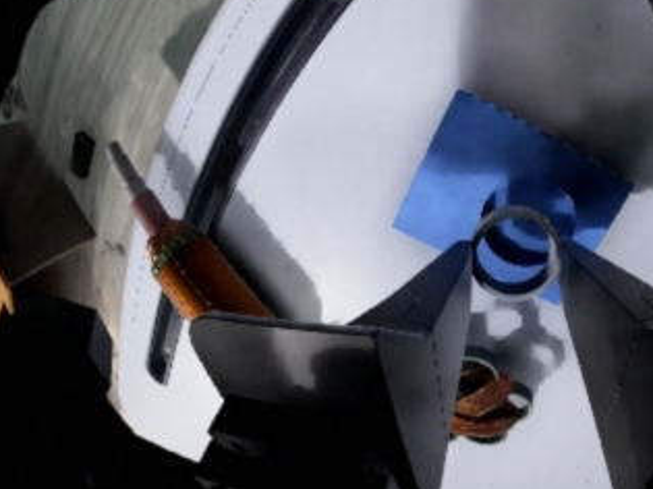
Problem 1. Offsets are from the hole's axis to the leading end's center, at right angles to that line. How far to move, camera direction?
4 mm toward the camera.

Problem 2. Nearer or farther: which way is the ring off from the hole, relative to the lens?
Farther

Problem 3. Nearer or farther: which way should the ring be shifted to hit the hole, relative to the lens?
Nearer

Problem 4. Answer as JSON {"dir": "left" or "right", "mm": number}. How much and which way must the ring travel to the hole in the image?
{"dir": "right", "mm": 6}
